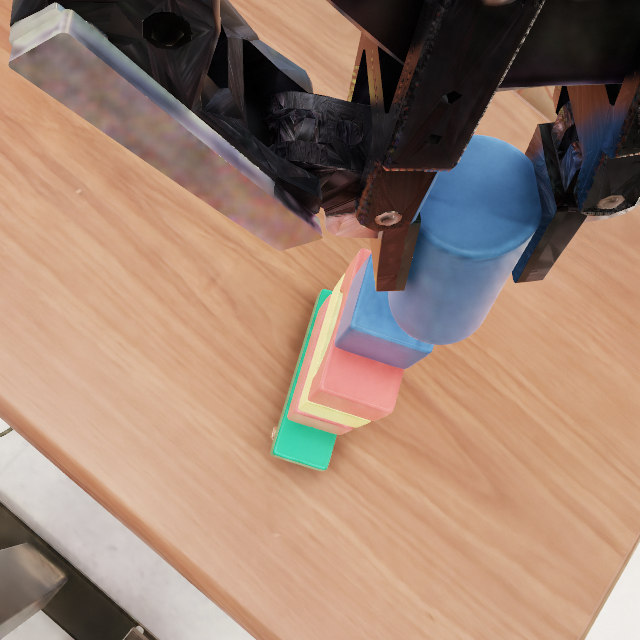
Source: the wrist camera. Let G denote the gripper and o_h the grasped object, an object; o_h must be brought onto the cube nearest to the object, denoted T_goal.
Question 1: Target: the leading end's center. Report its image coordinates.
(438, 297)
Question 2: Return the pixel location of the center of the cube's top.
(402, 300)
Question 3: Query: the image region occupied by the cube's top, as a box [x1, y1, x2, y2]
[349, 248, 452, 354]
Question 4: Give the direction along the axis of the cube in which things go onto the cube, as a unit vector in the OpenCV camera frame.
[-0.18, 0.26, 0.95]
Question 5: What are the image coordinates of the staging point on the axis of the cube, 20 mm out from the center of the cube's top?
(421, 282)
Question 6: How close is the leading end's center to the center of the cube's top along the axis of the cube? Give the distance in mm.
27.2 mm
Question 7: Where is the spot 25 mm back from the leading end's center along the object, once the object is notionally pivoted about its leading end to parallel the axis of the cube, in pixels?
(471, 270)
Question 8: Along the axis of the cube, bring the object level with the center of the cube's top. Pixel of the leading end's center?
(410, 321)
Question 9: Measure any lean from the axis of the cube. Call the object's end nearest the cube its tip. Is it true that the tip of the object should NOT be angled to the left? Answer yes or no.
no
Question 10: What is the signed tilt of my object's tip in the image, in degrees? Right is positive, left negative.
12°
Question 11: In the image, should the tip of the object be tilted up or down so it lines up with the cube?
up
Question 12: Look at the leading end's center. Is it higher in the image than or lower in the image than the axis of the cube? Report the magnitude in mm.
7.0 mm lower
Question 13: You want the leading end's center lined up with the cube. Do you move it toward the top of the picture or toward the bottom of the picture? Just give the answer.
Up
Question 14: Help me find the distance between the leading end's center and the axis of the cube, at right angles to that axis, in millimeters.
7.4
